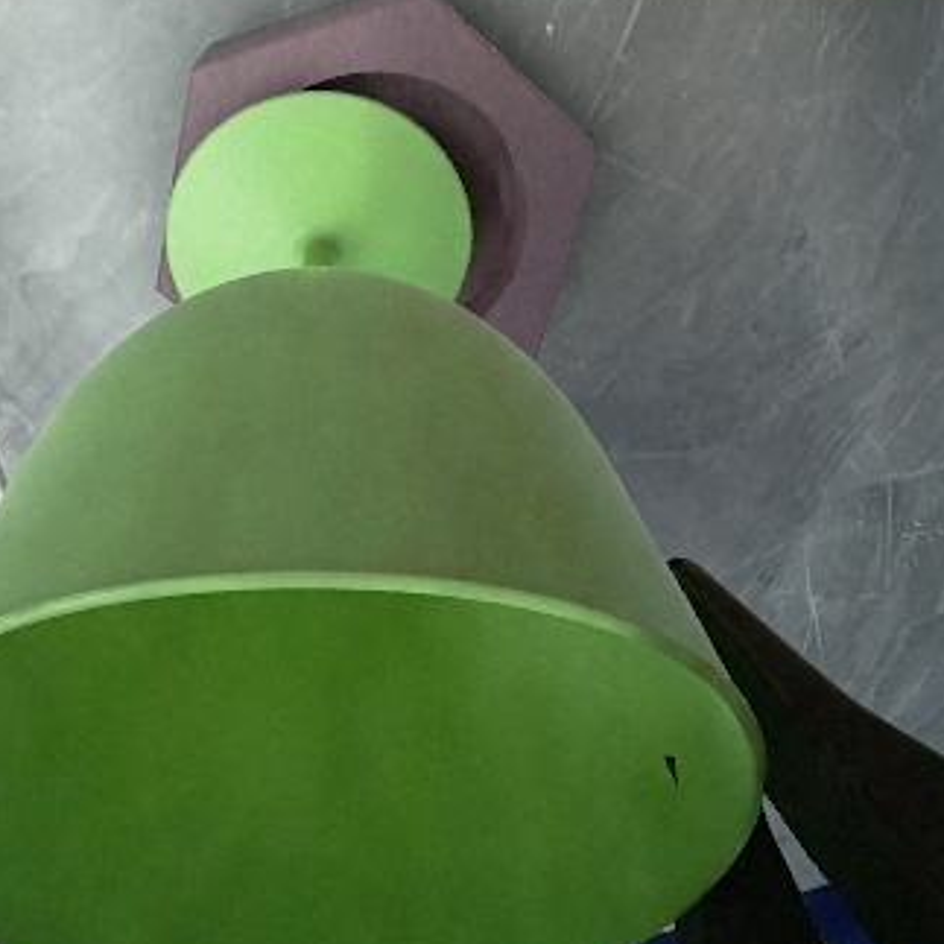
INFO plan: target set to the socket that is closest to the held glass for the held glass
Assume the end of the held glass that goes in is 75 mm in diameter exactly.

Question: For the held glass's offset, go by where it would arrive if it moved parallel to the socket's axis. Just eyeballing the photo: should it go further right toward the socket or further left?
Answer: It should go further right.
